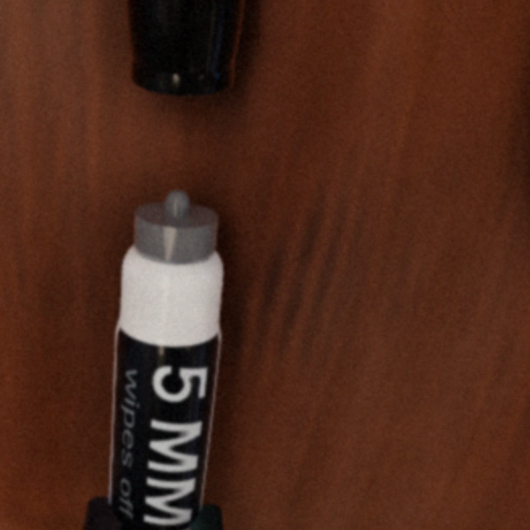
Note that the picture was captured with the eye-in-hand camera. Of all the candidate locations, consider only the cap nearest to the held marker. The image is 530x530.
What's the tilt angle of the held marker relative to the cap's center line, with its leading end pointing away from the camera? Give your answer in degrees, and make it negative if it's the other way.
9
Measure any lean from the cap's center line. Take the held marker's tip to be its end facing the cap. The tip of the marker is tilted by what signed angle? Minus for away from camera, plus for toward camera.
-9°
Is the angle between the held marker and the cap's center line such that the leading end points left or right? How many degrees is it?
right, 1°
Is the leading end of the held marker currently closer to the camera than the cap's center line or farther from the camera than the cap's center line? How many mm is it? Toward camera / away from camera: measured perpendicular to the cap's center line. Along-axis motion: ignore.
closer, 2.2 mm
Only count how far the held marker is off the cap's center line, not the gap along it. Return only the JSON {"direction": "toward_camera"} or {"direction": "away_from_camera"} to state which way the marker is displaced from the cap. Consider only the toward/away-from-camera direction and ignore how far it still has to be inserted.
{"direction": "toward_camera"}
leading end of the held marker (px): [178, 190]
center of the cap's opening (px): [181, 80]
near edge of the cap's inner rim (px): [181, 95]
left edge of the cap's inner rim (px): [135, 78]
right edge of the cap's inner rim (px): [228, 82]
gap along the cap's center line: 17.3 mm
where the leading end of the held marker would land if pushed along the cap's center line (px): [182, 84]
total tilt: 9°
